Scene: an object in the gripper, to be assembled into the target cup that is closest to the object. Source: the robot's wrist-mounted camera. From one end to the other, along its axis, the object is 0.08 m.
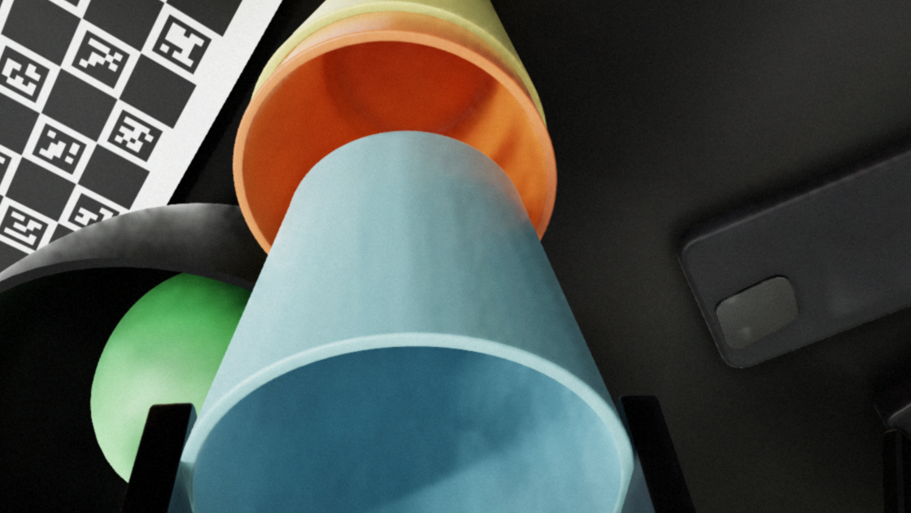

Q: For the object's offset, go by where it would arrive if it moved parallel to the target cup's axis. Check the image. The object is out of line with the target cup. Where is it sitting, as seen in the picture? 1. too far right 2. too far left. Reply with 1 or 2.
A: 1

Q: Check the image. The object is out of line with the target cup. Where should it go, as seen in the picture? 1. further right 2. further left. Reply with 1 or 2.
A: 2

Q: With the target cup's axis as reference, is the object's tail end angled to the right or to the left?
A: Right

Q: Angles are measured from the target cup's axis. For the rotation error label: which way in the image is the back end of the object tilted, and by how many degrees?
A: Right, 4°

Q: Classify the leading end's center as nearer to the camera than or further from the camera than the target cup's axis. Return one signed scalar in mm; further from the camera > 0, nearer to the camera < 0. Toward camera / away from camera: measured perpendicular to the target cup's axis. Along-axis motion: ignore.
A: 9.2

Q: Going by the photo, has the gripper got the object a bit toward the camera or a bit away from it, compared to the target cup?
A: A bit away from the camera, 9.2 mm.

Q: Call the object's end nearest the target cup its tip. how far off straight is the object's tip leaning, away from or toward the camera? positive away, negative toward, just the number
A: -2°

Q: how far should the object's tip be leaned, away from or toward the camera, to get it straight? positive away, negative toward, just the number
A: +2°

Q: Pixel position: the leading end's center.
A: [408, 232]

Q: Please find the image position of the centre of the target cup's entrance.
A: [396, 188]

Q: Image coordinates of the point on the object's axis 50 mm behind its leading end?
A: [409, 377]

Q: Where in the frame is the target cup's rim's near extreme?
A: [411, 42]

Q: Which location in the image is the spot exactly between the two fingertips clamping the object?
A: [408, 395]

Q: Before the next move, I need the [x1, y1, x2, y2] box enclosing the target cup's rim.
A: [244, 43, 545, 307]

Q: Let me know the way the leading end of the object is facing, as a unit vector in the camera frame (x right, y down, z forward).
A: [-0.07, -0.63, 0.78]

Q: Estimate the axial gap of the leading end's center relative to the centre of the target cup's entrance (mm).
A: 4.6 mm

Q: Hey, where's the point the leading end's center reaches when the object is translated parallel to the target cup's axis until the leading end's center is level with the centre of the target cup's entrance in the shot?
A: [409, 222]

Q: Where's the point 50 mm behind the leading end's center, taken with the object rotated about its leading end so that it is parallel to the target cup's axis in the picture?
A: [394, 369]
